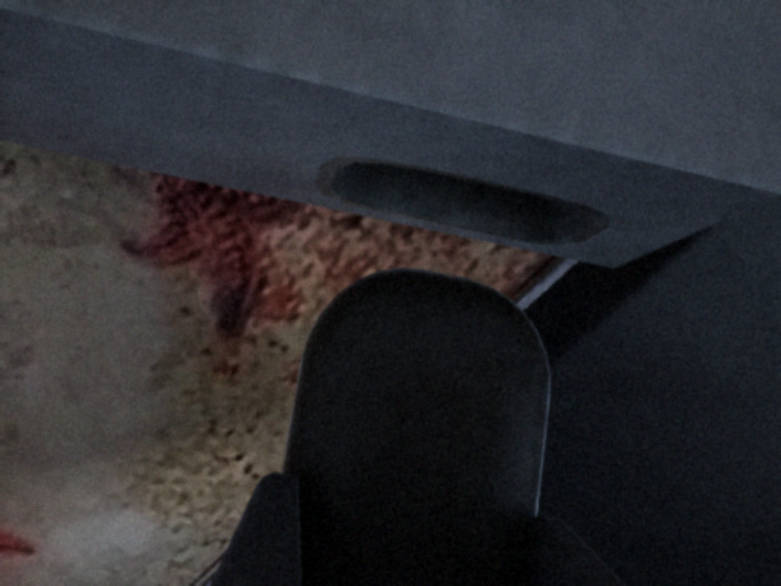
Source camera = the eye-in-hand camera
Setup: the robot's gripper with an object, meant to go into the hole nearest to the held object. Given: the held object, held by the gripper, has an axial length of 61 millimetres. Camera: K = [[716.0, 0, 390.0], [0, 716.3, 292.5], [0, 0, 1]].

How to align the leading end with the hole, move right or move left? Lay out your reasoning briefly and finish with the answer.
Leading end at (439, 277), hole at (462, 204)
Gap along the axis ≈ 8.8 mm
Pushed straight in, it lands at (449, 207)
Its miss has a component of 12.4 px left
Scale that way ≈ 8.36 px/mm
Offset = 12.4 / 8.36 = 1.5 mm
Answer: Right
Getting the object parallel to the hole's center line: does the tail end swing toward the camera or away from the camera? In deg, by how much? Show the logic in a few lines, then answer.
If it were straight, the object would be seen about 75° from end-on
It's seen about 77° from end-on
Its tail end leans 77 - 75 = 2° away from the camera, so its leading end points toward the camera
Answer: Toward, 2°
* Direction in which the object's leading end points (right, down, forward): [0.15, -0.97, 0.19]
